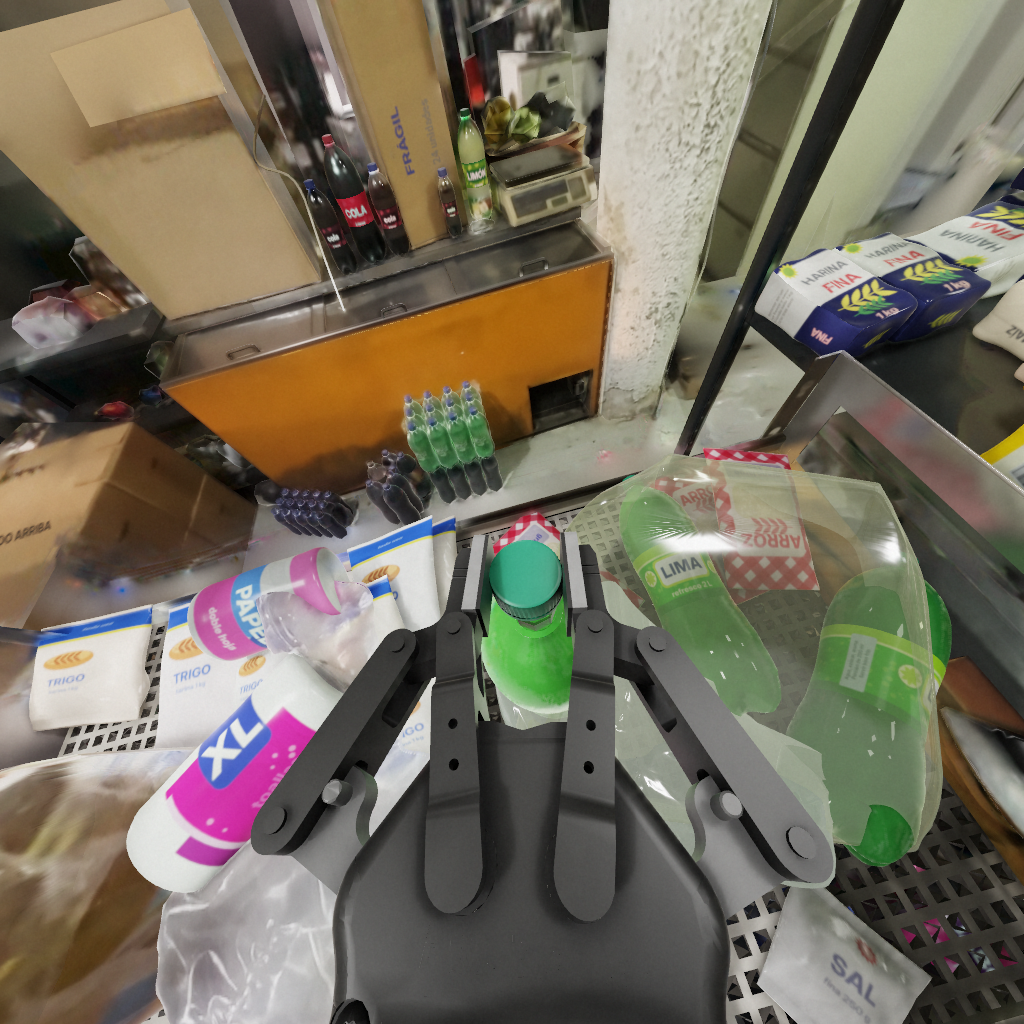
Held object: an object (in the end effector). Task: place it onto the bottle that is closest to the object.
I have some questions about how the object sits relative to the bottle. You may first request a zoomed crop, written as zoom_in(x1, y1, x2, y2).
zoom_in(440, 560, 590, 710)
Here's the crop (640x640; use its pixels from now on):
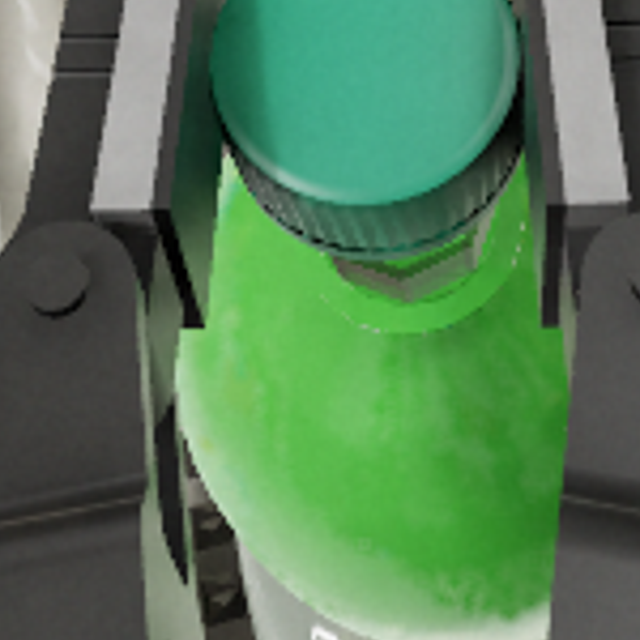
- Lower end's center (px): (376, 109)
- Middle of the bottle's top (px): (396, 179)
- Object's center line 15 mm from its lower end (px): (363, 54)
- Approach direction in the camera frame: [0.14, 0.52, 0.84]
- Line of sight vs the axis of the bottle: 17.8 degrees
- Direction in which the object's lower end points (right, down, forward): [0.12, 0.53, 0.84]
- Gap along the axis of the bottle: 45.8 mm
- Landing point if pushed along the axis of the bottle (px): (410, 230)

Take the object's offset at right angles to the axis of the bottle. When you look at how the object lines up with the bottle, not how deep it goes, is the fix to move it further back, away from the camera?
Yes

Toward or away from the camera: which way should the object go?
Away from the camera

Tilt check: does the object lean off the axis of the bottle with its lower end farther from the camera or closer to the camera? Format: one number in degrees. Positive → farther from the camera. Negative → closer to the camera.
-0.5
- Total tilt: 1.0 degrees
